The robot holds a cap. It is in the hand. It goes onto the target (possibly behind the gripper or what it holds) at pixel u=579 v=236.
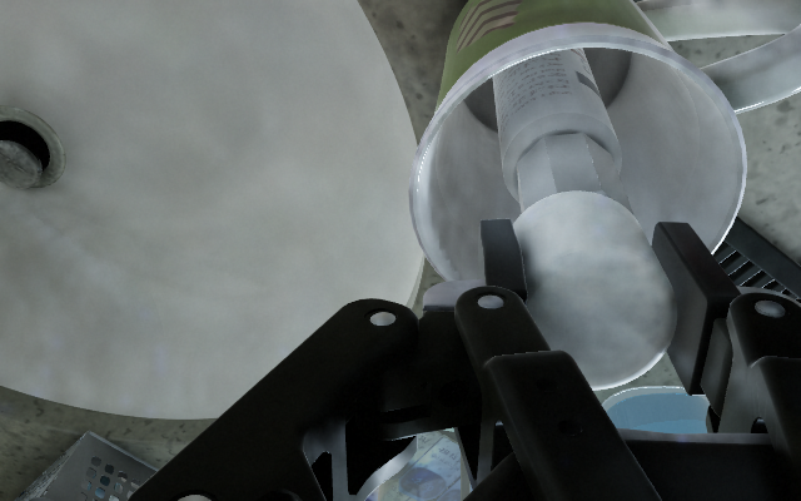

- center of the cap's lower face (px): (571, 255)
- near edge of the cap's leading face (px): (554, 191)
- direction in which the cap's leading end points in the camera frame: [0.07, -0.40, 0.91]
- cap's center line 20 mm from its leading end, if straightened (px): (584, 308)
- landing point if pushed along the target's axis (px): (564, 222)

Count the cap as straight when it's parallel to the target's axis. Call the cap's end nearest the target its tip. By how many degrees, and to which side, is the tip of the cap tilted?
3° to the left

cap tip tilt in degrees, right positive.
-3

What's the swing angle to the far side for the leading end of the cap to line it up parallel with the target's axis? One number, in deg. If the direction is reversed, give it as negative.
-12

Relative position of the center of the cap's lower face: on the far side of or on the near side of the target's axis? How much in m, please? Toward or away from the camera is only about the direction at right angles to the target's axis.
0.005 m to the near side
